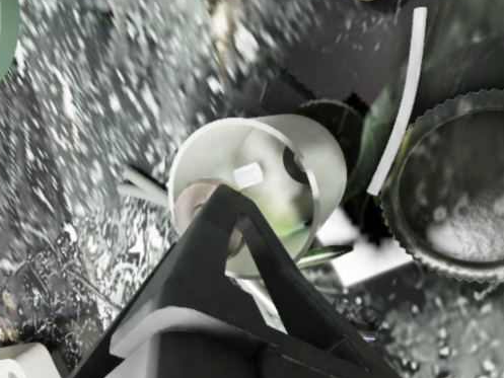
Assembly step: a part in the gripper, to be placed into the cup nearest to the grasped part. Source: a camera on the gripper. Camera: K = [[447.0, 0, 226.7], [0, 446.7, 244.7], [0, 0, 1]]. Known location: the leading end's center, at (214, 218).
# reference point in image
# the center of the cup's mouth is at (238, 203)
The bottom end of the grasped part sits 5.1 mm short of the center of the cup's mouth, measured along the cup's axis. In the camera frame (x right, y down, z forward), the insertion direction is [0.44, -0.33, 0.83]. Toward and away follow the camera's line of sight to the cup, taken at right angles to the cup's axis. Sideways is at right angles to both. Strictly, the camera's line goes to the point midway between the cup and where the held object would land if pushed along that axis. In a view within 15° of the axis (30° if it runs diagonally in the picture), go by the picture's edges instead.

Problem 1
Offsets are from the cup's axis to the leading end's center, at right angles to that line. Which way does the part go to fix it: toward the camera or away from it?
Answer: Toward the camera, 8.6 mm.

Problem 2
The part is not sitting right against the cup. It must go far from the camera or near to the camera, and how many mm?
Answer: Near to the camera, by 8.6 mm.

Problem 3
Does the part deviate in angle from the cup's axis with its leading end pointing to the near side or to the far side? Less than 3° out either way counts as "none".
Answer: none

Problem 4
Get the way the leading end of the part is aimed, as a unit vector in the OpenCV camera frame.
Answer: [0.47, -0.31, 0.83]

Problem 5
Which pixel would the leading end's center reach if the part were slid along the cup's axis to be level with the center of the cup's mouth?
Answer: (221, 214)

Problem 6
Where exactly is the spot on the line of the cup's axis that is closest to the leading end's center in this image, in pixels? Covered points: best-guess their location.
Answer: (232, 207)
